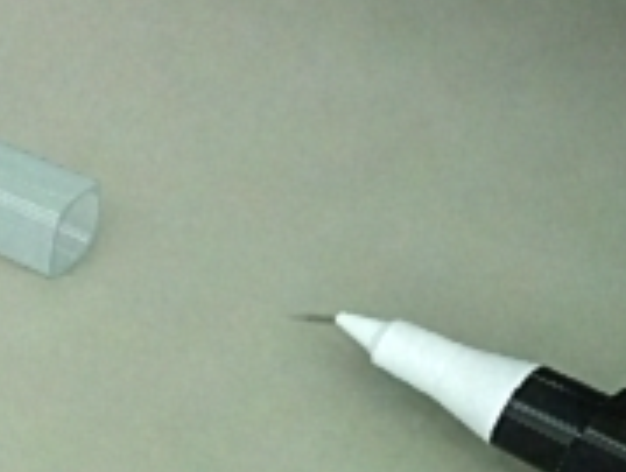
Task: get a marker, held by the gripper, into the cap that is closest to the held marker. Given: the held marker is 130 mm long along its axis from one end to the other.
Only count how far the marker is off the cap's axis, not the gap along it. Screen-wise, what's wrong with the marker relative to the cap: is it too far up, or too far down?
It's too far up on the screen.
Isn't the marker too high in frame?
Yes
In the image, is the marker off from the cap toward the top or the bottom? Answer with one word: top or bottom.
top
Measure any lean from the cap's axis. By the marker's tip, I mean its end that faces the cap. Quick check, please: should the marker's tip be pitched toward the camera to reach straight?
Yes
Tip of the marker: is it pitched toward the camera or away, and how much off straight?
Away, 7°
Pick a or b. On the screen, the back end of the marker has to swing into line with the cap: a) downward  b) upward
b
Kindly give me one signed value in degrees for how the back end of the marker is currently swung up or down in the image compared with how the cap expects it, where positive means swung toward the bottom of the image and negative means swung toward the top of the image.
+4°
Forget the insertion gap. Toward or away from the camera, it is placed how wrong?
Too much toward the camera
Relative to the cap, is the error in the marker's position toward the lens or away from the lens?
Toward the lens
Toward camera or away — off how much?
3.2 mm toward the camera.
